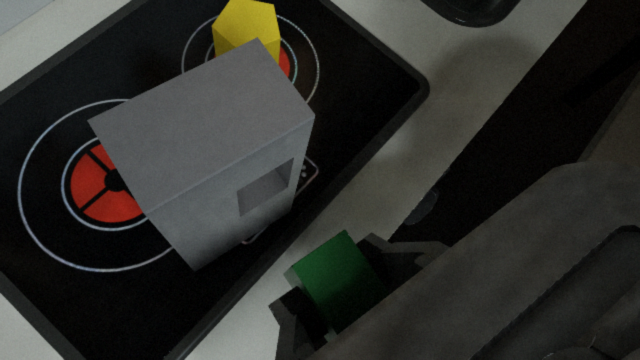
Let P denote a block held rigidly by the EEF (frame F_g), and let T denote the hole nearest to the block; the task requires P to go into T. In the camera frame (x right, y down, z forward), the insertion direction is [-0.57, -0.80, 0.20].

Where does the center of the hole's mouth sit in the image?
(265, 189)

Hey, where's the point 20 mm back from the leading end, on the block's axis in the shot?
(338, 292)

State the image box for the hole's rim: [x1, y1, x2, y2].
[236, 156, 294, 217]

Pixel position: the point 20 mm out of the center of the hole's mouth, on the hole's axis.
(290, 226)

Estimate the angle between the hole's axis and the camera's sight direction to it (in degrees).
75

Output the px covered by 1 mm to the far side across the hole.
0.6

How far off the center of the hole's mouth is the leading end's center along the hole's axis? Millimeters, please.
33.8 mm

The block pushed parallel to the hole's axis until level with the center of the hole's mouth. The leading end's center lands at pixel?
(268, 190)

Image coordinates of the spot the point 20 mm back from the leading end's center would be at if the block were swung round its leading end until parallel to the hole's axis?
(338, 292)

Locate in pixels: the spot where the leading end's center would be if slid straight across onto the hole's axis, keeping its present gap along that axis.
(309, 253)

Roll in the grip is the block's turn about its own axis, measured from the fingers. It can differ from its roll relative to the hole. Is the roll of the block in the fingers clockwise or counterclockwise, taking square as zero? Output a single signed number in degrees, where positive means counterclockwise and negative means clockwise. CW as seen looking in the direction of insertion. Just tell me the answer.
1

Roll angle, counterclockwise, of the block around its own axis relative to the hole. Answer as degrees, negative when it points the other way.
0

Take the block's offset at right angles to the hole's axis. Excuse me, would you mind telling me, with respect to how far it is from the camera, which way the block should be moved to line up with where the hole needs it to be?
Nearer the camera

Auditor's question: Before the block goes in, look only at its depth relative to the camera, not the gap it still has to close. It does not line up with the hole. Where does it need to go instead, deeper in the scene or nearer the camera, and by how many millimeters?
Nearer the camera, 5.1 mm

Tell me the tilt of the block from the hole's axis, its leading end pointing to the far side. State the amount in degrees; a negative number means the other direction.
-4

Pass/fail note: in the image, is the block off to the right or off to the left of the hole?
Off to the right

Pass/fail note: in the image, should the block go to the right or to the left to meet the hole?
To the left
